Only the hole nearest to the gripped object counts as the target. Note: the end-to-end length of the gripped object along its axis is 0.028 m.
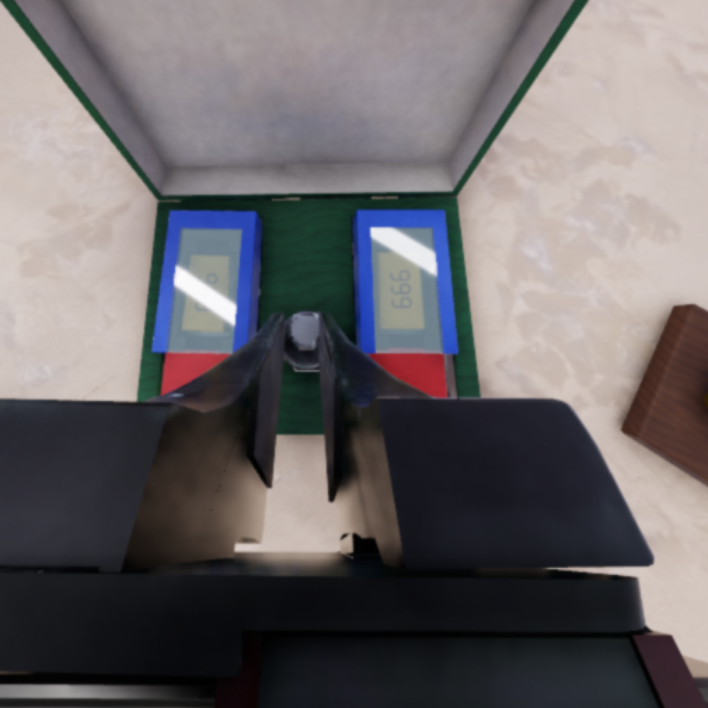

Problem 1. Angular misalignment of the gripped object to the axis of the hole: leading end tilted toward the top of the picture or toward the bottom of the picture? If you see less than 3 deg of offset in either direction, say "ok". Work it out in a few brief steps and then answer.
Leading end at [307, 342]
20 mm back along its center line: [306, 333]
If it were straight, that would be at [306, 342]
The difference has a component of 9.2 px toward the top of the picture
At about 2.29 px/mm, that's 9.2 / 2.29 = 4.0 mm
Its rear end leans asin(4.0 / 20) = 12° that way, so its leading end points toward the bottom of the picture
So: Down
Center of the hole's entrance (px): [307, 342]

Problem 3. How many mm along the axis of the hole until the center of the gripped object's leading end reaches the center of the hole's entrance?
Can't tell exactly from nearly end-on: about 1 to 19 mm. A look from the side would help.
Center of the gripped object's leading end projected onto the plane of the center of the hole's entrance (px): [307, 342]
